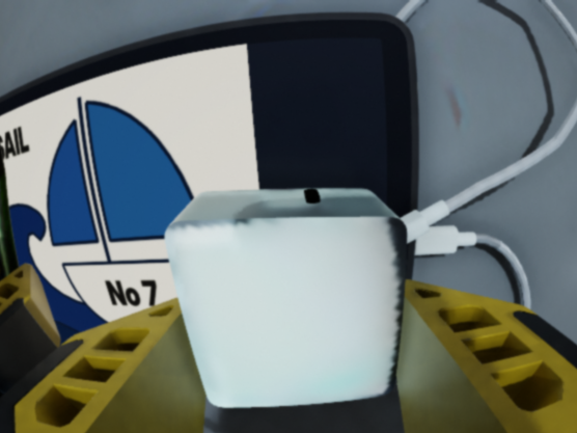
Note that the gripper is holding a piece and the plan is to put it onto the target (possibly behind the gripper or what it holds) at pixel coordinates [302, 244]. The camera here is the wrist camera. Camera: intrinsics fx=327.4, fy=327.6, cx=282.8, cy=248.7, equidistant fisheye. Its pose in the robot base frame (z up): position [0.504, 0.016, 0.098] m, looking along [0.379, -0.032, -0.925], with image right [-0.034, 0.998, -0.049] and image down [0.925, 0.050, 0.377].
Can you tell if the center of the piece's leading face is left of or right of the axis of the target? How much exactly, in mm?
left, 3 mm

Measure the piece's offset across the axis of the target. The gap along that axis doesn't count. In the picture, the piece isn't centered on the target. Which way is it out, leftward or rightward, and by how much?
Leftward, 3 mm

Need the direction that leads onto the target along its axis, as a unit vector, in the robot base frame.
[0.00, 0.00, -1.00]

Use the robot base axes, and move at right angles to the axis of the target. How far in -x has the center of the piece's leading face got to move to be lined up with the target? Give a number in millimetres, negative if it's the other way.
+1

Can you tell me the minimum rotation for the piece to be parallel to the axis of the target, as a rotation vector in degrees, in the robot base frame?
[3, -2, 0]

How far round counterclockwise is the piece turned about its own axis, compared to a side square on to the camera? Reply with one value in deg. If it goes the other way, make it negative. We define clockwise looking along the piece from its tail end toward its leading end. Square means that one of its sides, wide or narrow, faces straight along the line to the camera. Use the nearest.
0

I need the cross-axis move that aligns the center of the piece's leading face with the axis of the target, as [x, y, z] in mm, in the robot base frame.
[-0.7, 2.6, 0.0]

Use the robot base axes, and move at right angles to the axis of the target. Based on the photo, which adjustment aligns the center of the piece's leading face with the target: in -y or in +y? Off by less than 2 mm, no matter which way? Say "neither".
+y

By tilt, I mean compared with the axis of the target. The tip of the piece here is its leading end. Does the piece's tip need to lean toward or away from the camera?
It needs to lean away from the camera.

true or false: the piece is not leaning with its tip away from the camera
true

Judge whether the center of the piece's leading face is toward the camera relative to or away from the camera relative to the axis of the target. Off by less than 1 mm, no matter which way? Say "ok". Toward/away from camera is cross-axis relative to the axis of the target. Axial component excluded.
ok

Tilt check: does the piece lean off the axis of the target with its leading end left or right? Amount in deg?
left, 3°

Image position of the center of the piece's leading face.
[293, 278]

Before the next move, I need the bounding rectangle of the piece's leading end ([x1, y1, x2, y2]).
[189, 179, 383, 353]

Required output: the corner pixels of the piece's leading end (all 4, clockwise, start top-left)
[189, 194], [383, 179], [373, 342], [222, 353]

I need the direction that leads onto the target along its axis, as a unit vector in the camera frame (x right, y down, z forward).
[0.05, -0.38, 0.93]

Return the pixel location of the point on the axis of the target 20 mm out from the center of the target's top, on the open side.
[302, 268]

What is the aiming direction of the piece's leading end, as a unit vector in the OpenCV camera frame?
[-0.01, -0.40, 0.91]

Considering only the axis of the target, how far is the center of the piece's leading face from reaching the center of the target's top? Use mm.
25 mm

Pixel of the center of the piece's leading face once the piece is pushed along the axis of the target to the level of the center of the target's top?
[294, 246]

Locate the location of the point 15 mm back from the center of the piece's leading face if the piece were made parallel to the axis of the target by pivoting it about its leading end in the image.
[292, 305]
